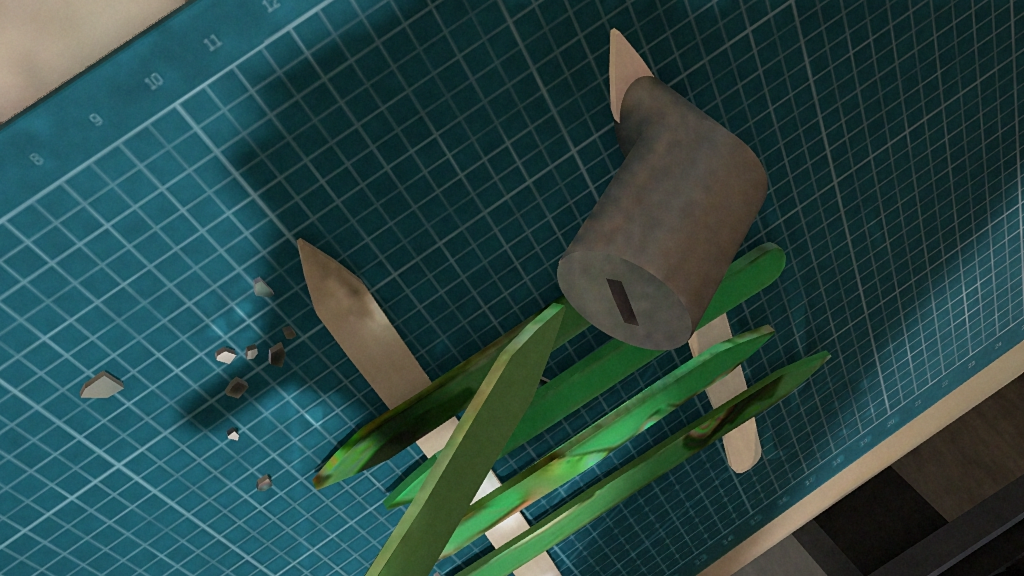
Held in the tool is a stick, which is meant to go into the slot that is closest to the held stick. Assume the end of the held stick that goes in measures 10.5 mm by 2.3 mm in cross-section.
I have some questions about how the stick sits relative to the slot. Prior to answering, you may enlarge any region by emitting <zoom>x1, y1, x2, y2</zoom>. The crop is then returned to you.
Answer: <zoom>380, 170, 710, 500</zoom>
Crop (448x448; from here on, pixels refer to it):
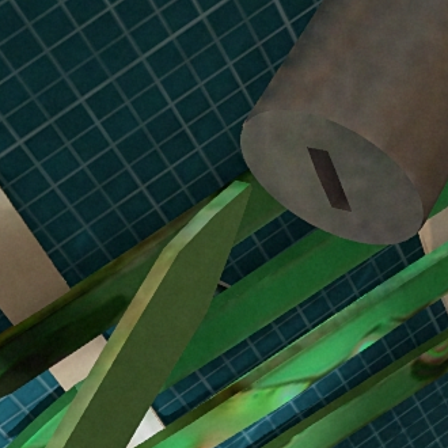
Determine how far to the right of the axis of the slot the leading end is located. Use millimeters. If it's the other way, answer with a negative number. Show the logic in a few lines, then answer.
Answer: Leading end at (244,184), slot at (329,179)
Gap along the axis ≈ 5.7 mm
Pushed straight in, it lands at (266,148)
Its miss has a component of 69.9 px to the left
Scale that way ≈ 8.49 px/mm
Offset = 69.9 / 8.49 = 8.2 mm
So: -8.2
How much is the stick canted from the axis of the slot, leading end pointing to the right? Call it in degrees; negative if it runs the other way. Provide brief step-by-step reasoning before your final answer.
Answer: Leading end at (244,184)
30 mm back along its center line: (113,392)
If it were straight, that would be at (111,394)
The difference has a component of 0.8 px to the right
At about 9.44 px/mm, that's 0.8 / 9.44 = 0.1 mm
Its back end leans asin(0.1 / 30) = 0° that way
So: 0
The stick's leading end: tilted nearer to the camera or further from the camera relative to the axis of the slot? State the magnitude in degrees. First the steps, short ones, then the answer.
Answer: If it were straight, the stick would be seen about 62° from end-on
It's seen about 60° from end-on
Its back end leans 62 - 60 = 2° nearer to the camera, so its leading end points further from the camera
So: 2° further
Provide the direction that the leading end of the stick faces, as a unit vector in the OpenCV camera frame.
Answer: [0.49, -0.73, 0.49]
